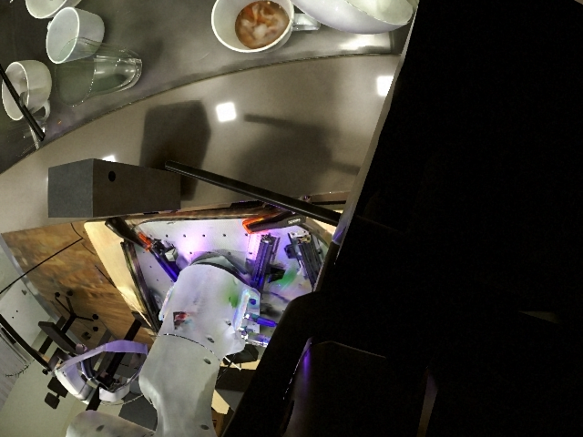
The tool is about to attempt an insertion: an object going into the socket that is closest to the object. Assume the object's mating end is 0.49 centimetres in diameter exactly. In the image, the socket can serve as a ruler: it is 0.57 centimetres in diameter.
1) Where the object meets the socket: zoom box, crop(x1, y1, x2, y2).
crop(90, 80, 230, 220)
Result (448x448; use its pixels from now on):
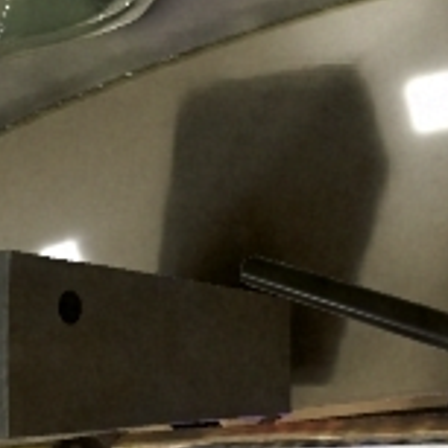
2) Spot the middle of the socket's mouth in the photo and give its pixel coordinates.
(70, 307)
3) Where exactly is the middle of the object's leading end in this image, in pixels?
(246, 268)
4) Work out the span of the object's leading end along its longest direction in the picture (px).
30
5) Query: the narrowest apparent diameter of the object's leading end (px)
18
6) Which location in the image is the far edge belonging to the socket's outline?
(81, 306)
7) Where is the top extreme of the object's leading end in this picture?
(249, 253)
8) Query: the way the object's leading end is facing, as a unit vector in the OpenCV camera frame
[-0.94, -0.32, 0.13]
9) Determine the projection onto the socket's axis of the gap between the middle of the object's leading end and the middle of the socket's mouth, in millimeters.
32
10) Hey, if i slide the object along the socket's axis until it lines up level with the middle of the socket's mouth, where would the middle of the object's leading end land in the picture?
(95, 285)
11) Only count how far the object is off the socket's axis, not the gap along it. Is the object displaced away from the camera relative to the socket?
Yes
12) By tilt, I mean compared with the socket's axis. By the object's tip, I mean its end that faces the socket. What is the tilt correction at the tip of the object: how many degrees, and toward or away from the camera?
7° toward the camera
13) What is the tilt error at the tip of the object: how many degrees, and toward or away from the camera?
7° away from the camera
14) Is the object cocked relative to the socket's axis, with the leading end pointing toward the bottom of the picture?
no
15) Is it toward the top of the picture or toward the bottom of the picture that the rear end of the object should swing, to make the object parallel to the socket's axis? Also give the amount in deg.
17° up
